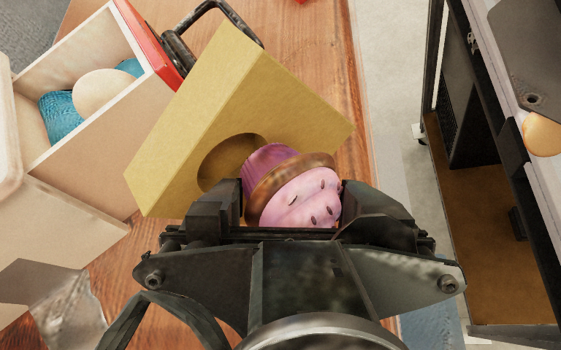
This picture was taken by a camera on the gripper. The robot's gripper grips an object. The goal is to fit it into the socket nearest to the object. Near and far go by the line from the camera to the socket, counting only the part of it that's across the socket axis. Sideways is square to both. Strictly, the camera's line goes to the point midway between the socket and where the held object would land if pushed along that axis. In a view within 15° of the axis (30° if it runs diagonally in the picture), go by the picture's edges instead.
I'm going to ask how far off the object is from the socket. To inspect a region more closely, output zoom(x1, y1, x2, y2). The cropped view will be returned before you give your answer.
zoom(150, 50, 350, 250)
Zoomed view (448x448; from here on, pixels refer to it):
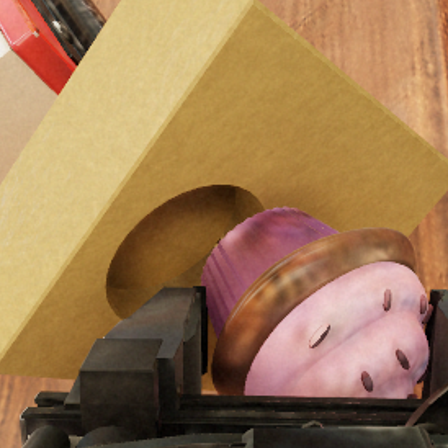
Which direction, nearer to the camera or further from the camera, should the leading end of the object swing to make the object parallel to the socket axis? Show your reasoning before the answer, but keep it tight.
Leading end at x=255, y=255
30 mm back along its center line: x=330, y=346
If it were straight, that would be at x=331, y=343
The difference has a component of 2.4 px further from the camera
At about 2.03 px/mm, that's 2.4 / 2.03 = 1.2 mm
Its tail end leans asin(1.2 / 30) = 2° that way, so its leading end points nearer to the camera
Final answer: further
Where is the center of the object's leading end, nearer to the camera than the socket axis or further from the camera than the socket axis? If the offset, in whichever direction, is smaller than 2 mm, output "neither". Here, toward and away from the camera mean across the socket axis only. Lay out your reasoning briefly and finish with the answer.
Leading end at x=255, y=255, socket at x=190, y=260
Gap along the axis ≈ 0.9 mm
Pushed straight in, it lands at x=253, y=253
Its miss has a component of 34.3 px further from the camera
Scale that way ≈ 2.62 px/mm
Offset = 34.3 / 2.62 = 13.1 mm
Final answer: further
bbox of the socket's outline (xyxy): [105, 184, 266, 327]
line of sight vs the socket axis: 52 degrees
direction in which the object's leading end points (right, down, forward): [-0.56, -0.67, 0.49]
